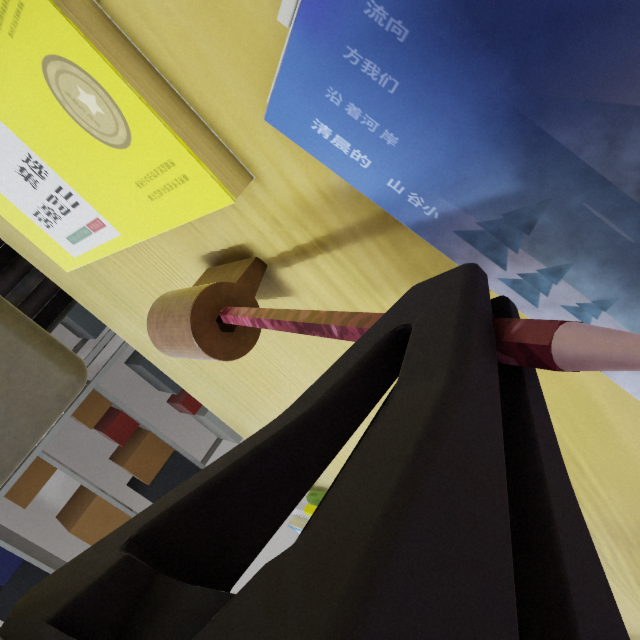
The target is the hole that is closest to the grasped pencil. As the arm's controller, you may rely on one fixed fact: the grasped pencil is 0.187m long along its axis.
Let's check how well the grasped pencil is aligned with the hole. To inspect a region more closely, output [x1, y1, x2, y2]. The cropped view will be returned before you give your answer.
[210, 290, 310, 390]
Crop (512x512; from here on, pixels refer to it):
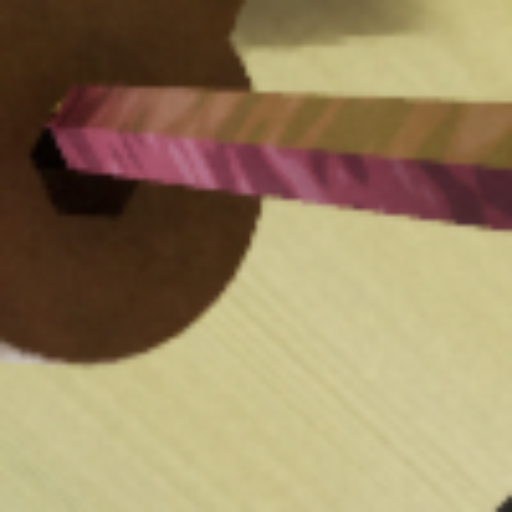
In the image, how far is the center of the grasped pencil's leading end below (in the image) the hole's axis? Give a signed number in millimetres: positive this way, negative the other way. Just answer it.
-2
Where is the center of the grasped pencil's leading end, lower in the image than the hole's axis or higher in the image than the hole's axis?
higher
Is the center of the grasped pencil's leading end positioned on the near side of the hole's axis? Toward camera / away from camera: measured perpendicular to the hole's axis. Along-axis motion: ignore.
yes
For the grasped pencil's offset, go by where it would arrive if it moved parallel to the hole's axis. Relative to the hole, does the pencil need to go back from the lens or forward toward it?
Back from the lens, 1 mm.
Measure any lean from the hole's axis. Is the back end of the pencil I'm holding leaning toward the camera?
Yes.
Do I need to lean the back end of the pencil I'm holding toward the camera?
No.
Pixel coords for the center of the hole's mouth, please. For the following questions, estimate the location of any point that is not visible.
[89, 160]
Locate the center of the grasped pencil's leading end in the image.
[96, 127]
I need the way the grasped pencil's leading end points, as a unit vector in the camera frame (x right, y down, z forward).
[-0.40, -0.03, 0.92]
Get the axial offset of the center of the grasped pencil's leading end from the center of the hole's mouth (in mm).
3 mm
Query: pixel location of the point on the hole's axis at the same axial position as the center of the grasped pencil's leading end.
[107, 159]
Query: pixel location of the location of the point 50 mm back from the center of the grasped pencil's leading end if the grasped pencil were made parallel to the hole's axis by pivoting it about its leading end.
[463, 99]
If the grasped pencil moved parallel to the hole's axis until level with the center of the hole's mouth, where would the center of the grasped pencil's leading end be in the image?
[77, 129]
